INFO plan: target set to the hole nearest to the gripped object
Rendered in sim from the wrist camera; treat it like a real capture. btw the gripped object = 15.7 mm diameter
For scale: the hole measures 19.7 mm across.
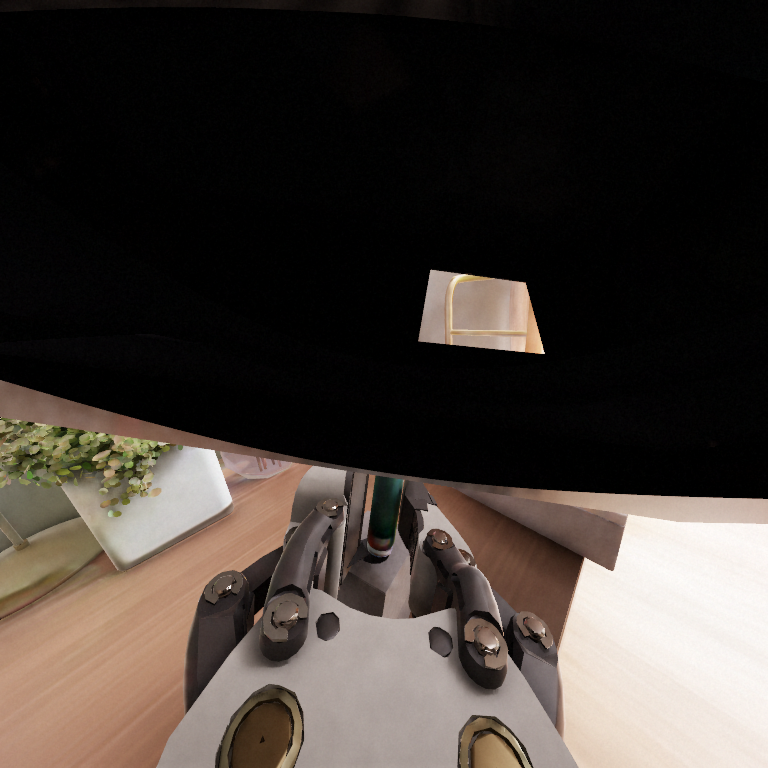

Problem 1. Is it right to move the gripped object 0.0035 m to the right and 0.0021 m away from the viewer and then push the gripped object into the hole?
No. That move goes the wrong way. Move the gripped object 0.0035 m to the left and 0.0021 m away from the viewer. Then guide it straight in.
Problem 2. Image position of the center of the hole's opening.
[372, 550]
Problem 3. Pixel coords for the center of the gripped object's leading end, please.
[379, 547]
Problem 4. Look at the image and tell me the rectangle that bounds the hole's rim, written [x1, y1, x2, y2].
[356, 537, 389, 563]
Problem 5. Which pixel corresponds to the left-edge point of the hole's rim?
[356, 546]
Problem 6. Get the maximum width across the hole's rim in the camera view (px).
34
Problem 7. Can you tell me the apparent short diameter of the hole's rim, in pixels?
25
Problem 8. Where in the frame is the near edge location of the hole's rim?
[370, 563]
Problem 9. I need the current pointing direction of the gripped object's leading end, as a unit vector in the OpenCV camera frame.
[-0.13, 0.98, 0.12]
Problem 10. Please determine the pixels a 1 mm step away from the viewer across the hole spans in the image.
1.3
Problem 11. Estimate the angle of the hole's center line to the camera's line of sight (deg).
51
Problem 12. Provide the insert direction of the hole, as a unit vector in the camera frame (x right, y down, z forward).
[-0.14, 0.98, 0.11]
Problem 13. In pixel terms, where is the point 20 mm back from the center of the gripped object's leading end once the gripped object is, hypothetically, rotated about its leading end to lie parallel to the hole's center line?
[384, 514]
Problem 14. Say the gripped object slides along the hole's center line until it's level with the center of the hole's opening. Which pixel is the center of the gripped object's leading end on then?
[378, 553]
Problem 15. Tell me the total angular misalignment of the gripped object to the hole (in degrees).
0
